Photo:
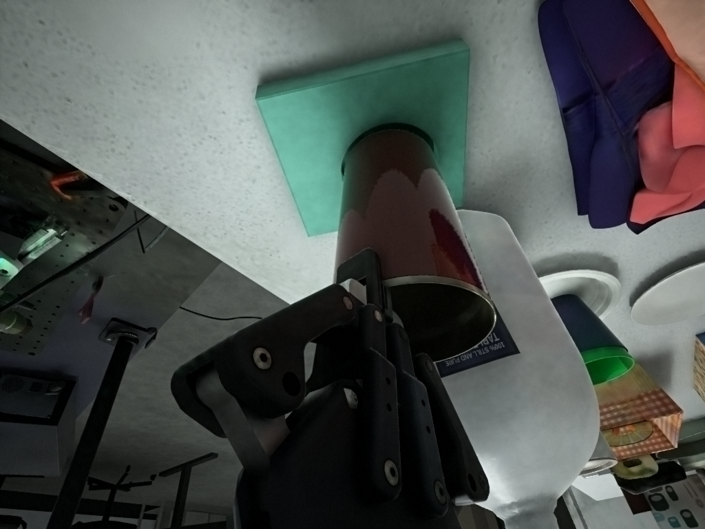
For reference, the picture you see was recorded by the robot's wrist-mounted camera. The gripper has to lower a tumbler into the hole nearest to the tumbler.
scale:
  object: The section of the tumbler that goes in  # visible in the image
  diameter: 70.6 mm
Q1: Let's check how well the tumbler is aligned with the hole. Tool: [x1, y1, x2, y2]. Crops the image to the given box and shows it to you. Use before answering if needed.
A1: [150, 0, 510, 360]
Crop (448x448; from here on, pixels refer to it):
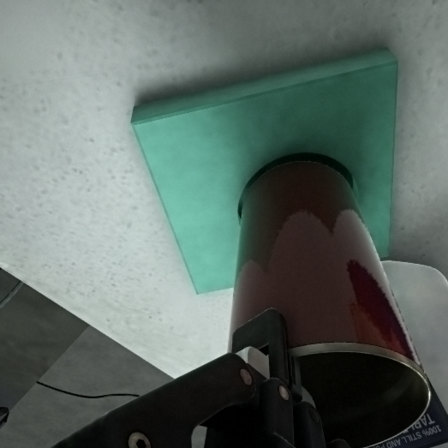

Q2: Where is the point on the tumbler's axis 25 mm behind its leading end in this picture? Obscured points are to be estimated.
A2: [301, 236]

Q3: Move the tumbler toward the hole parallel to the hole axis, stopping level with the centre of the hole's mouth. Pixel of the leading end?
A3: [296, 206]

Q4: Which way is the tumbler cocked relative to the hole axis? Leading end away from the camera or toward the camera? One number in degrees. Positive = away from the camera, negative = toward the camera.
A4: -1

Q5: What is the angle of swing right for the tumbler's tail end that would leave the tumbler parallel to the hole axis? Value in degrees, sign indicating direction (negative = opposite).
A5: 5

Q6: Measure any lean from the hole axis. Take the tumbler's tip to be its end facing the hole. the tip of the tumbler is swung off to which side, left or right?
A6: right

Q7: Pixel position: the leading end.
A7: [297, 210]

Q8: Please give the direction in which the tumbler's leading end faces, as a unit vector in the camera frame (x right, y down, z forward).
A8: [-0.02, -0.77, 0.63]

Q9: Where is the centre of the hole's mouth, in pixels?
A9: [298, 210]

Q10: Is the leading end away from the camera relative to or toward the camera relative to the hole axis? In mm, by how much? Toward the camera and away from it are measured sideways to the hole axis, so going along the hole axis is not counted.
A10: Toward, 3.4 mm

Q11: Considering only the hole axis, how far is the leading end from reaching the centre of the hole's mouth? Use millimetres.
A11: 4.7 mm

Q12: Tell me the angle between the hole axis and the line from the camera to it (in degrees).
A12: 35°
